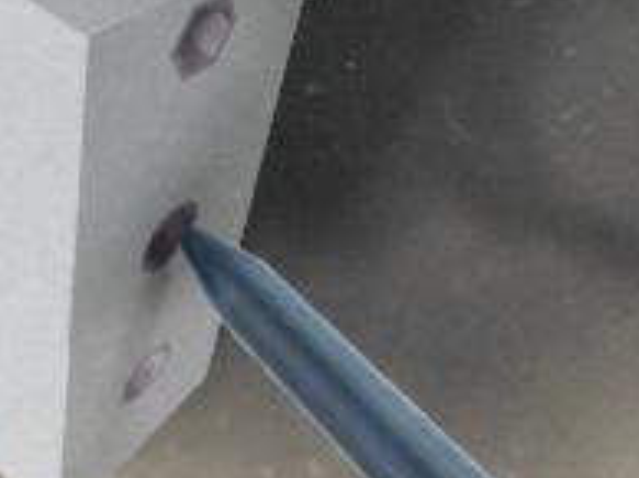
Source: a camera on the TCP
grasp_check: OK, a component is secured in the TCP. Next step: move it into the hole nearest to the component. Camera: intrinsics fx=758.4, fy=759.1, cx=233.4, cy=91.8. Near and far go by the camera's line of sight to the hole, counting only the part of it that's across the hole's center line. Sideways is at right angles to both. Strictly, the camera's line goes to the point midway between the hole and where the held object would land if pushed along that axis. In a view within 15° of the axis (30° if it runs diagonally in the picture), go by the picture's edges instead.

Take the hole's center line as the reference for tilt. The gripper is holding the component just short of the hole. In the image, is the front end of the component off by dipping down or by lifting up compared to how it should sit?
up

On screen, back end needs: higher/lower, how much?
Higher, 7°

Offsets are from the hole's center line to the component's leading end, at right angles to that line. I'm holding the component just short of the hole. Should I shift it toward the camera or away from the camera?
I should shift it away from the camera.

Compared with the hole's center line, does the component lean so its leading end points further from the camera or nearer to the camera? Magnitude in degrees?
15° further

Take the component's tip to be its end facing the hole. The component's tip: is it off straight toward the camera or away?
Away, by 15°.

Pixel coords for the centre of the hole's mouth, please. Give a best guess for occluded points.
(170, 237)

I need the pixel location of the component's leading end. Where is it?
(186, 233)

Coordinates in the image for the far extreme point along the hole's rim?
(180, 244)

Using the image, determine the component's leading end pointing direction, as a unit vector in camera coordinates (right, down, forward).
[-0.61, -0.46, 0.64]

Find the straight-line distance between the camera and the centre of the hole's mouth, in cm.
18.1 cm

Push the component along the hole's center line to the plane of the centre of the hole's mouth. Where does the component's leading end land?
(172, 222)
